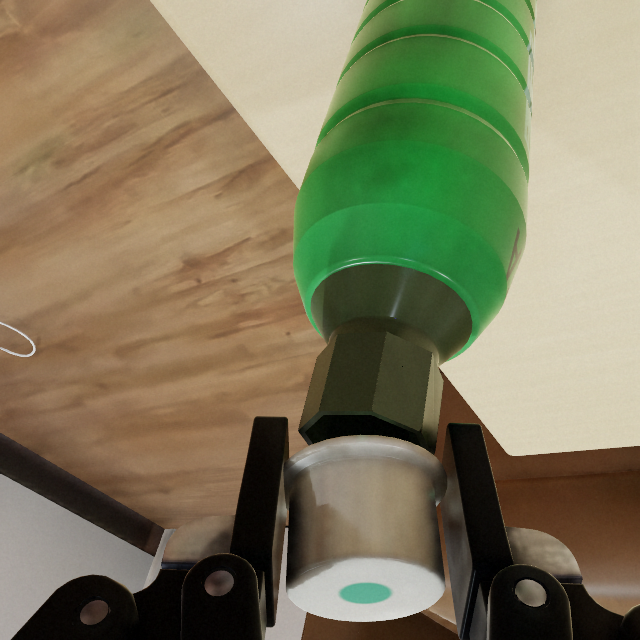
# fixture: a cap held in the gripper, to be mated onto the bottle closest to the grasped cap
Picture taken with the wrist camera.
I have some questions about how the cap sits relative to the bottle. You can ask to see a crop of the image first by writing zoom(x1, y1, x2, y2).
zoom(210, 330, 520, 640)
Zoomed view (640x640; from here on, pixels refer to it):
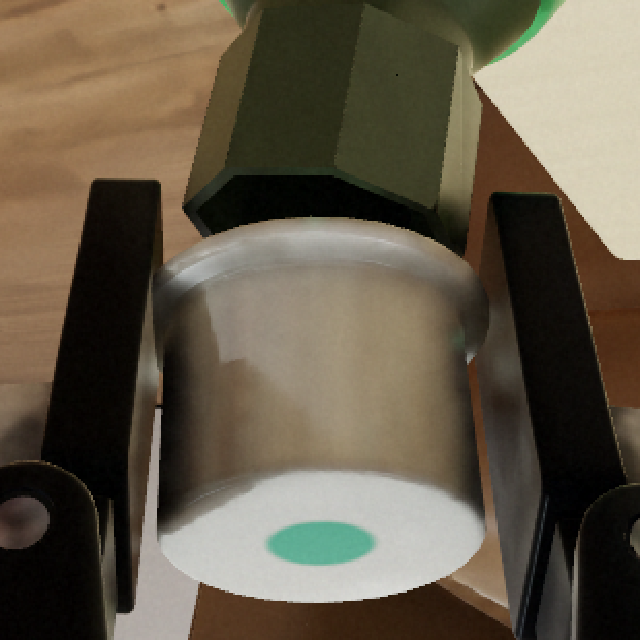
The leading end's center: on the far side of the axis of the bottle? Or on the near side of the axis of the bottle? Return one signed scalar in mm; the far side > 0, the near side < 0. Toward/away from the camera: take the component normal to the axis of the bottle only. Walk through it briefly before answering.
Leading end at (311, 313), bottle at (320, 237)
Gap along the axis ≈ 6.7 mm
Pushed straight on, it lands at (322, 255)
Its miss has a component of 17.3 px to the far side
Scale that way ≈ 4.31 px/mm
Offset = 17.3 / 4.31 = 4.0 mm
=> 4.0
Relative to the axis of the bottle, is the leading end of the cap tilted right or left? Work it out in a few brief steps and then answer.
Leading end at (311, 313)
20 mm back along its center line: (320, 506)
If it were straight, that would be at (274, 511)
The difference has a component of 43.9 px right
At about 10.84 px/mm, that's 43.9 / 10.84 = 4.0 mm
Its back end leans asin(4.0 / 20) = 12° that way, so its leading end points left
=> Left
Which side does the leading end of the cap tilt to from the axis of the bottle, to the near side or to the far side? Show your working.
If it were straight, the cap would be seen about 67° from end-on
It's seen about 60° from end-on
Its back end leans 67 - 60 = 7° to the near side, so its leading end points to the far side
=> Far side
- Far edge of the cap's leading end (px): (299, 398)
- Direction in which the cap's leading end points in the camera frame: [0.00, -0.72, 0.70]
